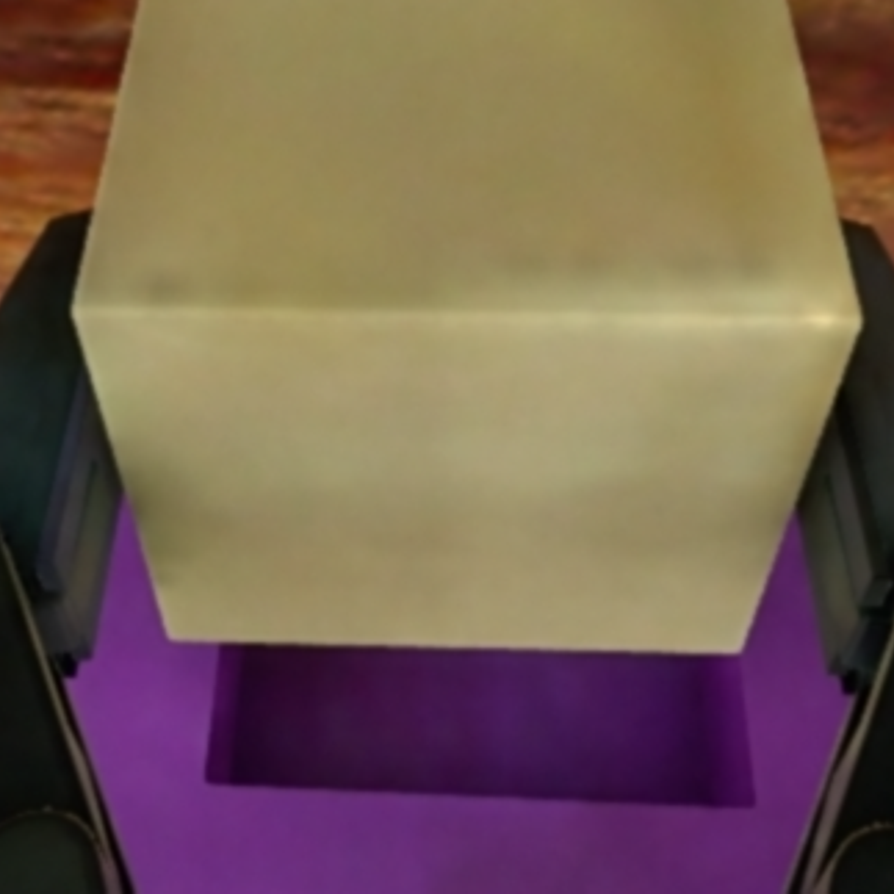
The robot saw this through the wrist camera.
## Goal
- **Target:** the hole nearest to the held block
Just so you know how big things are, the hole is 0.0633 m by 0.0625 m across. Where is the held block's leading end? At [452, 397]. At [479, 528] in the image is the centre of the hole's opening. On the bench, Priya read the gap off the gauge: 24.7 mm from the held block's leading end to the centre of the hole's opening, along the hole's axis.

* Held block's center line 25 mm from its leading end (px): [456, 271]
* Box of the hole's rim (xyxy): [200, 307, 756, 808]
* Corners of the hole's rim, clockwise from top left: [259, 307], [702, 323], [756, 808], [200, 784]
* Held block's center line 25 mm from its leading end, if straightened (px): [459, 282]
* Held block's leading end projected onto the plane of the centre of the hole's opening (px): [446, 489]

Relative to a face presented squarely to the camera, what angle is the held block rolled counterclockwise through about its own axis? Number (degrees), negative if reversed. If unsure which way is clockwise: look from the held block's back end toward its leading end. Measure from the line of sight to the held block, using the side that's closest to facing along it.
+1

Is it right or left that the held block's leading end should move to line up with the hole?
Right

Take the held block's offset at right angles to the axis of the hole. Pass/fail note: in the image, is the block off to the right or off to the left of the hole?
Off to the left

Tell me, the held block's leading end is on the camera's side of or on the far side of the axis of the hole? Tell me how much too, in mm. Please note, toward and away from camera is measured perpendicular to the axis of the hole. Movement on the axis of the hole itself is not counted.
4.9 mm to the far side

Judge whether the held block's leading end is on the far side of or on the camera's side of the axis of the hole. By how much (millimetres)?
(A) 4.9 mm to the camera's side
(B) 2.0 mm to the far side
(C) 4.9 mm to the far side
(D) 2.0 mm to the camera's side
C

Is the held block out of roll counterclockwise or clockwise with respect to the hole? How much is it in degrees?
1° counterclockwise

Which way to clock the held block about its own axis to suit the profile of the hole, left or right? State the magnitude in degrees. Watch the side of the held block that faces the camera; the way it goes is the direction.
1° left

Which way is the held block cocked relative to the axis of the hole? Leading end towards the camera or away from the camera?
Towards
